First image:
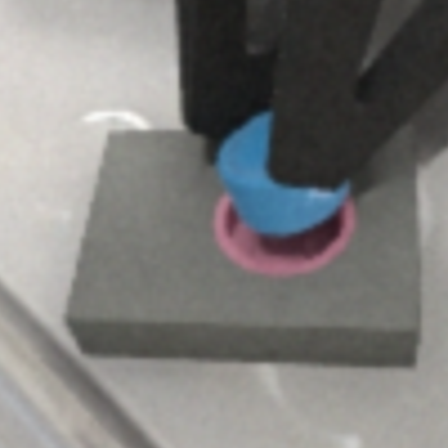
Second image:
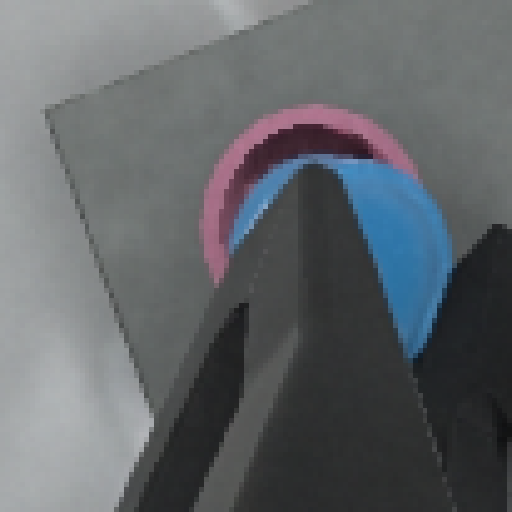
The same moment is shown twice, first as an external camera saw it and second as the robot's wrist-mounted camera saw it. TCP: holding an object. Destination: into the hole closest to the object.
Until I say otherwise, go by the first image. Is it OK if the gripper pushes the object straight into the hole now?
Not yet. Tilt the object's rear end 12° to the right and 11° toward the viewer, pivoting on its leading end. Move the object 1.9 mm to the left and 1.8 mm toward the viewer. Then guide it straight in.
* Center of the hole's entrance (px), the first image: [283, 217]
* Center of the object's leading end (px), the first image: [293, 197]
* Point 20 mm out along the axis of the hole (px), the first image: [276, 134]
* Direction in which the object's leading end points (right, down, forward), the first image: [0.36, 0.65, 0.67]
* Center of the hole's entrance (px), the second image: [315, 224]
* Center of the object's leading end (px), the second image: [313, 251]
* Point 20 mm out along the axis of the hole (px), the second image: [352, 239]
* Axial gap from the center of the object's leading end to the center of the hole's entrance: 2.9 mm
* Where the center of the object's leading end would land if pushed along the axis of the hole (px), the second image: [308, 249]
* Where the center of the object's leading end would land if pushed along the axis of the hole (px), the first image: [294, 208]
